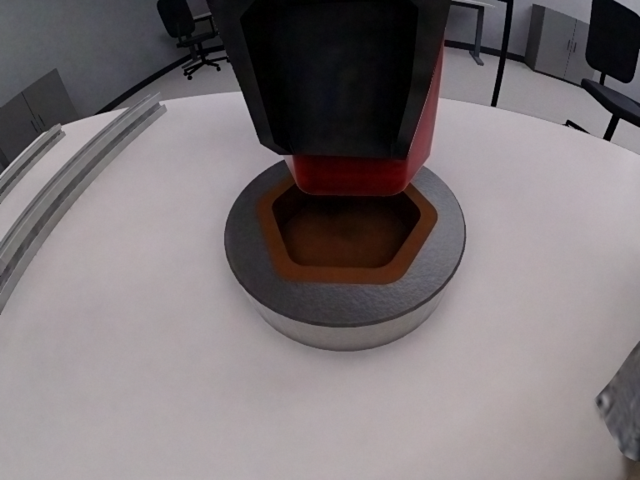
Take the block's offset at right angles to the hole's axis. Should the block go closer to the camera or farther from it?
Closer
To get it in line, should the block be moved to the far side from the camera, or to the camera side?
To the camera side, 9.1 mm.
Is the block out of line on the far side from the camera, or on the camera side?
On the far side from the camera, 9.1 mm.
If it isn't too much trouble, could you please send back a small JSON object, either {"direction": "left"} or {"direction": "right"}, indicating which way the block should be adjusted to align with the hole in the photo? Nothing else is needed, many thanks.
{"direction": "left"}
